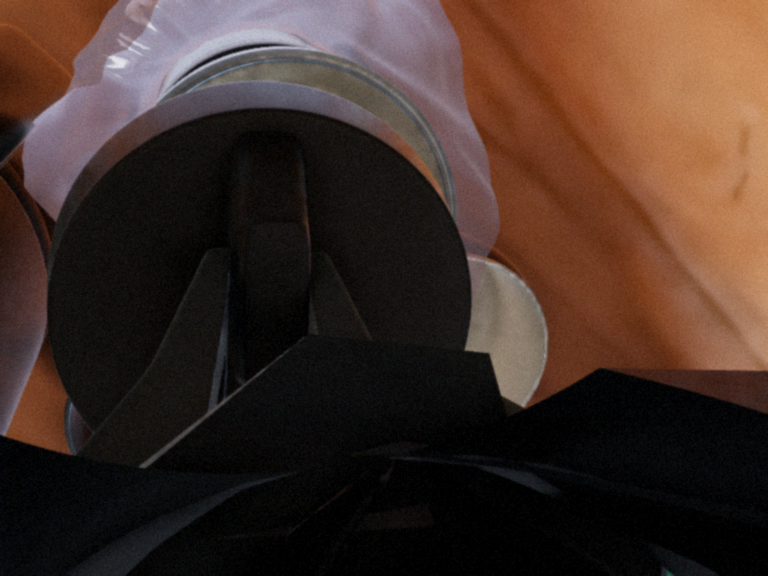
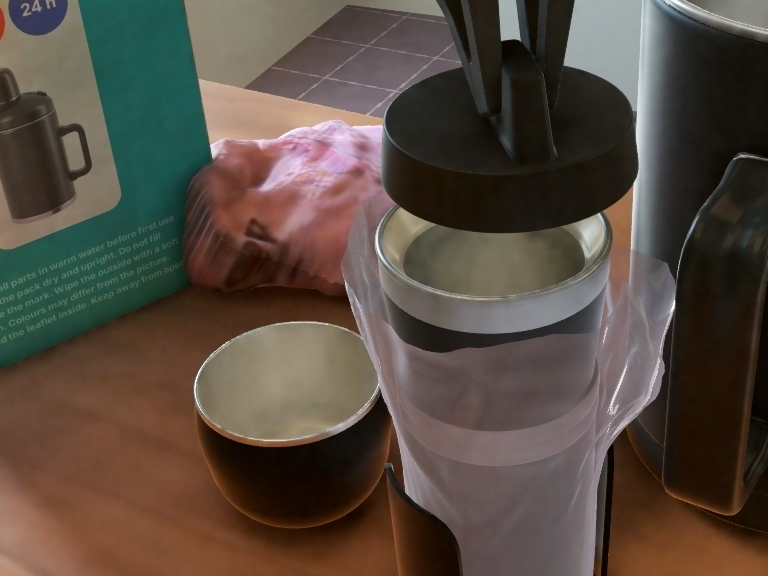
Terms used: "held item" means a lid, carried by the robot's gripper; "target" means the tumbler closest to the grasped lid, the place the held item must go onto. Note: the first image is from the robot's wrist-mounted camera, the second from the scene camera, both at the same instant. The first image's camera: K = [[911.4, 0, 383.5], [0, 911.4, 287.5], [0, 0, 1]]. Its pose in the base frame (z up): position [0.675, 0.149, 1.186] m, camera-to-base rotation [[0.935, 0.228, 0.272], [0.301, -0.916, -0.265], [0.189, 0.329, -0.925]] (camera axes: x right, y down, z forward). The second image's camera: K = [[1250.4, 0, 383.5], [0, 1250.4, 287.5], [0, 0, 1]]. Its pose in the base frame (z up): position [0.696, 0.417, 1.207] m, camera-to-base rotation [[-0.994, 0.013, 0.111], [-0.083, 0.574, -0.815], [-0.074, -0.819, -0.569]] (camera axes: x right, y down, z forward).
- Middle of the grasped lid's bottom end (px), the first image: x=262, y=286
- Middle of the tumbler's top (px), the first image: x=290, y=227
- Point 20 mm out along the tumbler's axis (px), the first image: x=300, y=257
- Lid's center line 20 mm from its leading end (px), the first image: x=270, y=327
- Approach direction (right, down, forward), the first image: [-0.19, -0.33, 0.93]
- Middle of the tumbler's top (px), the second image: x=492, y=231
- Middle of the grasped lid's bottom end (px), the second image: x=508, y=166
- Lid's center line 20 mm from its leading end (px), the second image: x=506, y=103
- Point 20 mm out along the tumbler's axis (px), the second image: x=490, y=171
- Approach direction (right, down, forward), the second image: [0.07, 0.82, 0.57]
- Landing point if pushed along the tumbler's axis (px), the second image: x=509, y=216
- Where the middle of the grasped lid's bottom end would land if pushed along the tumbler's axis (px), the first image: x=256, y=258
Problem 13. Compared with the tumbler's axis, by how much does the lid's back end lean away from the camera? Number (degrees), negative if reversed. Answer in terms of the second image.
0
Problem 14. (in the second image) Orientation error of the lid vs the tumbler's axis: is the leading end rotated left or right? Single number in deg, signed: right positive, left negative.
0
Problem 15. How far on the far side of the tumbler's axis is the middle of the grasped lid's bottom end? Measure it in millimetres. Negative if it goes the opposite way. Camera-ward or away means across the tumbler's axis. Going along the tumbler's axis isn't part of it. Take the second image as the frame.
7.8
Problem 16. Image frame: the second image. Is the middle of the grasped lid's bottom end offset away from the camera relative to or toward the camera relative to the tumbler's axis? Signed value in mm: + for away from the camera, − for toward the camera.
7.8
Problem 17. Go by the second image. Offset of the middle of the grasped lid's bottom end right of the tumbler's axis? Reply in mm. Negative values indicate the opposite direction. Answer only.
5.0
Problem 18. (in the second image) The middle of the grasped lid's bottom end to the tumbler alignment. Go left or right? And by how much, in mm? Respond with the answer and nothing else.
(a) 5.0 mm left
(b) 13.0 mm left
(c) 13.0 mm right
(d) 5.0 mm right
a
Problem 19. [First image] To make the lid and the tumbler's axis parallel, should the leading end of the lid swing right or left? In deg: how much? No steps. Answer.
0°
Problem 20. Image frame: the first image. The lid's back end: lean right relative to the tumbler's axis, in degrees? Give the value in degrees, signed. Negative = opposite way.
0
